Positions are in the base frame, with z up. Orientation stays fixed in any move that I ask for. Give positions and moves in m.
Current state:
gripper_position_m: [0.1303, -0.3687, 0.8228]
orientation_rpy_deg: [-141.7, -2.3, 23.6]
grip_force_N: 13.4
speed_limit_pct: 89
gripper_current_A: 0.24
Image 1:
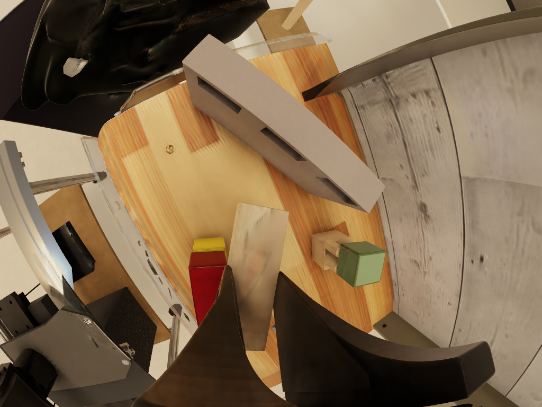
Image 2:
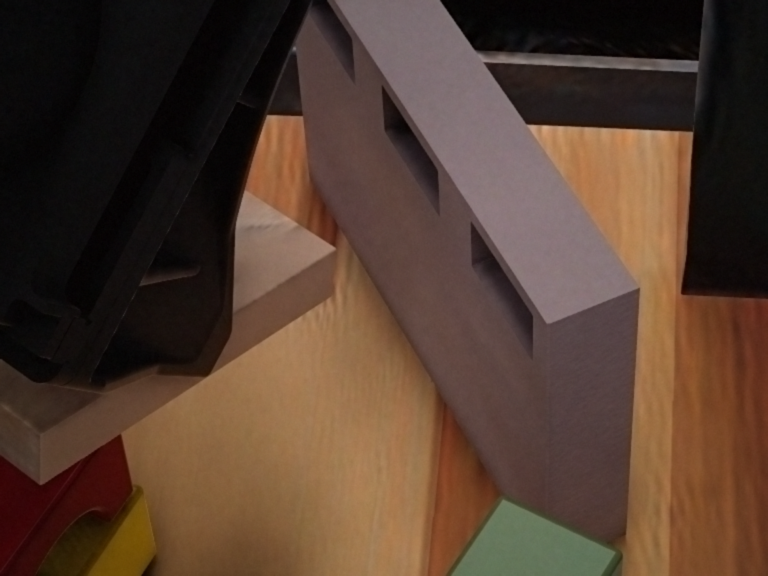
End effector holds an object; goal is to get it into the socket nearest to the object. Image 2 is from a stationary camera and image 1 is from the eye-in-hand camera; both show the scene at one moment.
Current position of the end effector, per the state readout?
[0.1303, -0.3687, 0.8228]

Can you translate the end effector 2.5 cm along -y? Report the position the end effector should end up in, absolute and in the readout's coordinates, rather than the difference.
[0.1303, -0.3937, 0.8228]
